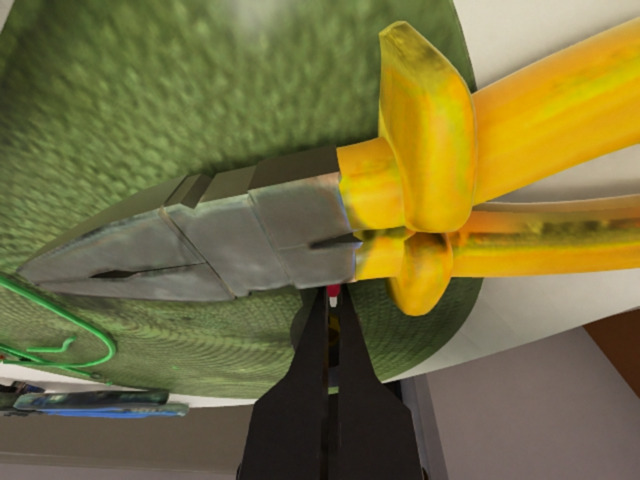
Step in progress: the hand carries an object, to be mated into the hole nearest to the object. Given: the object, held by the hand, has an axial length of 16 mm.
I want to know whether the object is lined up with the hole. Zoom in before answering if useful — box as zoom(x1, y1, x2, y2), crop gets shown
zoom(280, 290, 400, 410)
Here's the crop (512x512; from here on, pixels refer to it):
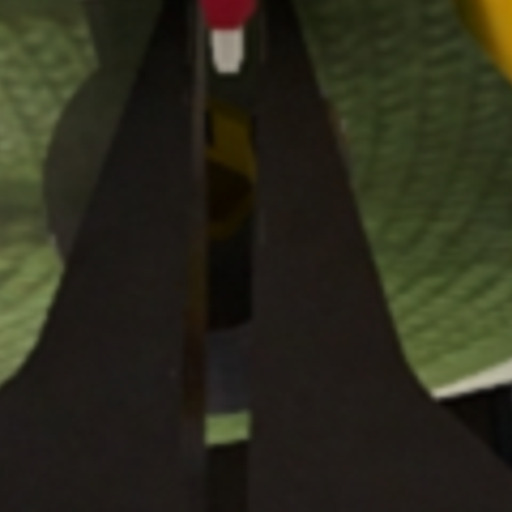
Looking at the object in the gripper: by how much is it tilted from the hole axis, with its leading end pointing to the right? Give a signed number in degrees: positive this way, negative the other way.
-1
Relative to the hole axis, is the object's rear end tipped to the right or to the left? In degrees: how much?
Right, 1°
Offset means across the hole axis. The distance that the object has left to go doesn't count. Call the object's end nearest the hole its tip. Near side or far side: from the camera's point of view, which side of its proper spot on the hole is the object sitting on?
Far side
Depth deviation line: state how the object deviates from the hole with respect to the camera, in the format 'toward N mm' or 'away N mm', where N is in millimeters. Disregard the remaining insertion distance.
away 6.8 mm
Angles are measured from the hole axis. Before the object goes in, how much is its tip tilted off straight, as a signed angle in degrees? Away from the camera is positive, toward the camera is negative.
+4°
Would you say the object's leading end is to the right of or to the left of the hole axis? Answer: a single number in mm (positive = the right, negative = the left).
3.5
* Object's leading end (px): (226, 63)
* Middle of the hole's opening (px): (195, 163)
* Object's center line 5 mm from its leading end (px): (225, 34)
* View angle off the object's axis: 26°
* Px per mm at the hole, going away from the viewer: 12.5
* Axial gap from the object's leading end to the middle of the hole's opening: 2.4 mm
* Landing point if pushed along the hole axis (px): (228, 78)
